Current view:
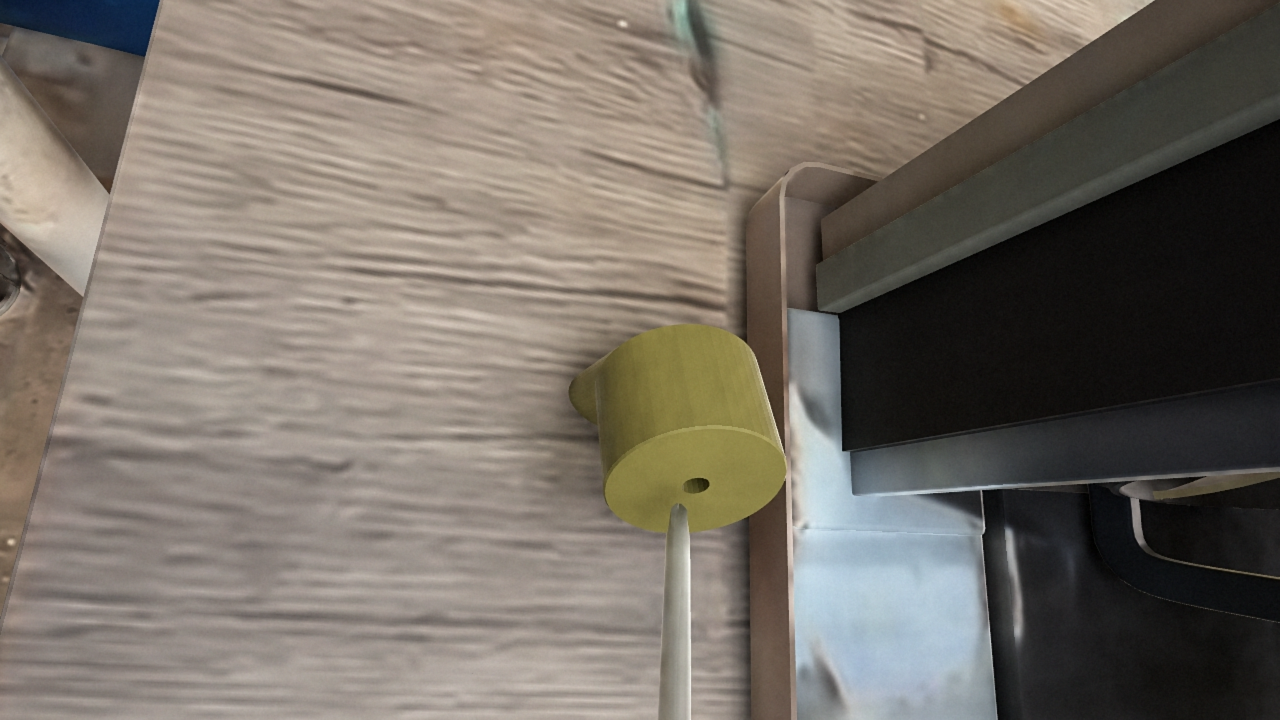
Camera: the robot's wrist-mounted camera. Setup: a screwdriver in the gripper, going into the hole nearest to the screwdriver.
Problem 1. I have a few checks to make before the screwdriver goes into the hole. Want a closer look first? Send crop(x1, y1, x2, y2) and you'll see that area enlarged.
crop(560, 440, 790, 670)
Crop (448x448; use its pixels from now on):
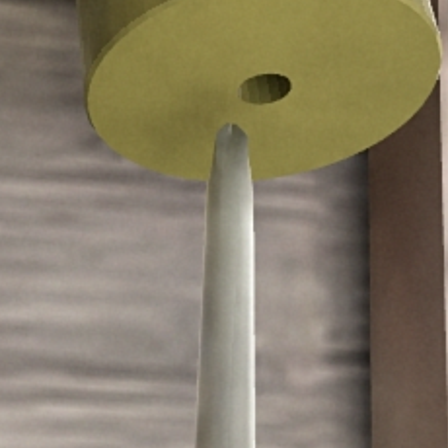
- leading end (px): (231, 127)
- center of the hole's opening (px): (264, 89)
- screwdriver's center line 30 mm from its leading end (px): (227, 308)
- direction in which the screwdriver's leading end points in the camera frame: [0.06, -0.38, 0.92]
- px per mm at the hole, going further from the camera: 4.8
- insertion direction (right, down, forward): [-0.10, -0.72, 0.68]
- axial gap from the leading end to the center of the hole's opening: 3 mm
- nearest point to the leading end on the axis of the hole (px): (269, 114)
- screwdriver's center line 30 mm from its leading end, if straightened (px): (273, 389)
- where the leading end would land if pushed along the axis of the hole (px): (226, 101)
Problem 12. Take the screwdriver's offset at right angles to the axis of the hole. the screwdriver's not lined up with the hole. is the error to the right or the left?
to the left
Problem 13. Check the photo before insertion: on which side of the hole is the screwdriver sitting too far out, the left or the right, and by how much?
The left, 5 mm
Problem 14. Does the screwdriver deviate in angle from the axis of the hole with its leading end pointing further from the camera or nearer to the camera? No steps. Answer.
further
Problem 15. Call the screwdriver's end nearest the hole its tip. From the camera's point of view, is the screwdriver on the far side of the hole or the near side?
The far side
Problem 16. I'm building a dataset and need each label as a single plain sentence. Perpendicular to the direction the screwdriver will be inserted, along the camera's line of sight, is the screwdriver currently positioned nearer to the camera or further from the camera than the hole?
It is positioned further from the camera.
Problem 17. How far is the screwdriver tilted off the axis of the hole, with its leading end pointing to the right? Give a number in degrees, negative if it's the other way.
5.4
